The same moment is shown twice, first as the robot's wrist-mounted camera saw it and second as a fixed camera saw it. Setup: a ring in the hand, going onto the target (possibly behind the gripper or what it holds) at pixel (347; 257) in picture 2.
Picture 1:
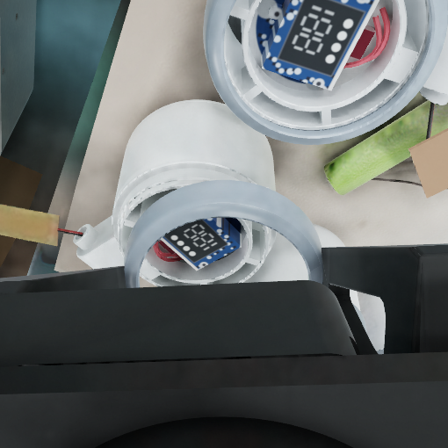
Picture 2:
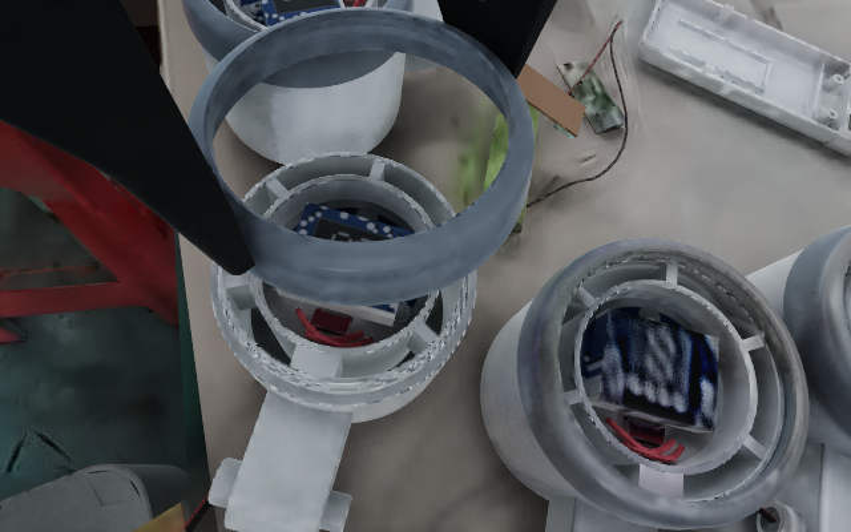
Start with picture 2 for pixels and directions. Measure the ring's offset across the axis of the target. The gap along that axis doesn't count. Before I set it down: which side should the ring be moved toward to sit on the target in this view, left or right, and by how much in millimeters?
Left, 3.3 millimeters
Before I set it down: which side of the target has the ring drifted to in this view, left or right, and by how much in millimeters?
Right, 3.3 millimeters
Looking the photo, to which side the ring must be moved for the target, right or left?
Left
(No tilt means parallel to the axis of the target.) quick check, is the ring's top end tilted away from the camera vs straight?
yes
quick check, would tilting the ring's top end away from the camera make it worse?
yes
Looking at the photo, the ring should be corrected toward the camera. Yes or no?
Yes
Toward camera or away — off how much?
12.9 mm away from the camera.
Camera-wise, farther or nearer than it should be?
Farther
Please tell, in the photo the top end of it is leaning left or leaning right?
left
